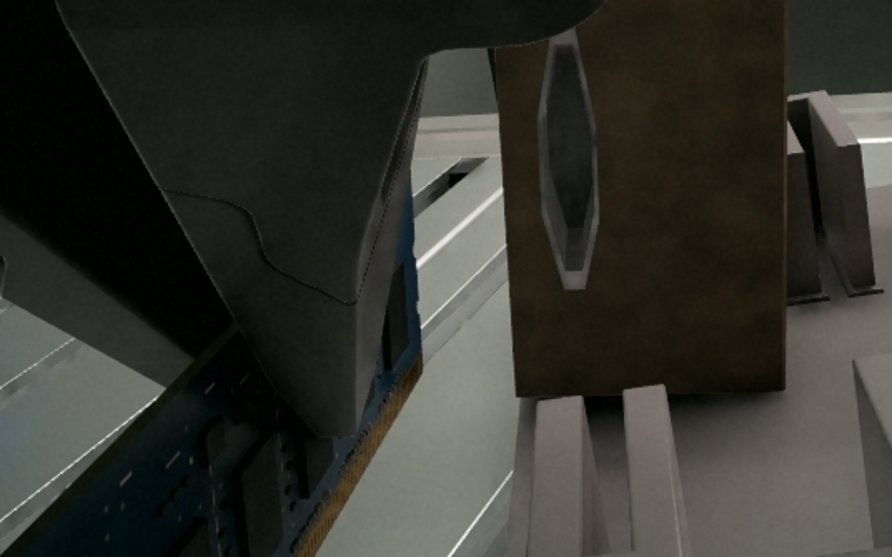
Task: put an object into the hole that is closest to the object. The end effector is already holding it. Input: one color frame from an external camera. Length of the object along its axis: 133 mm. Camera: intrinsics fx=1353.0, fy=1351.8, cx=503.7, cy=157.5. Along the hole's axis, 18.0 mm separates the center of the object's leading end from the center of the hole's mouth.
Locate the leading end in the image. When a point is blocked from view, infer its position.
[412, 265]

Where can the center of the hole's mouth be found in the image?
[567, 160]

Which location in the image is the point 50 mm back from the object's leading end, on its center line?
[279, 443]

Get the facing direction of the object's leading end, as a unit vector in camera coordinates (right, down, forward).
[0.19, -0.26, 0.95]

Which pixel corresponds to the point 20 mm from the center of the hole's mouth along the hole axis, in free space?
[565, 209]

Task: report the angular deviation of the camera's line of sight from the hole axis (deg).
18°

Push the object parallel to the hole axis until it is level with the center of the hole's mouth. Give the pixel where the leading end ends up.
[428, 217]

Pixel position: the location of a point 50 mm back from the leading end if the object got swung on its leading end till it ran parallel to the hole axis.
[345, 465]

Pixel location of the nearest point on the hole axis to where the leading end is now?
[565, 204]

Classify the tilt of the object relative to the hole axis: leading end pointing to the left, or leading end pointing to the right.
Right

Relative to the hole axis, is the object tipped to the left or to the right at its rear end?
Left

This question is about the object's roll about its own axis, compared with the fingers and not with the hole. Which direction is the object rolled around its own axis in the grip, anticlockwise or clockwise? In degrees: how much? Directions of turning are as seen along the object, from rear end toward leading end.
Clockwise, 1°

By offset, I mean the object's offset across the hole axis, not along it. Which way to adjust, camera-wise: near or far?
Near.

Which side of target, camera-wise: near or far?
Far.
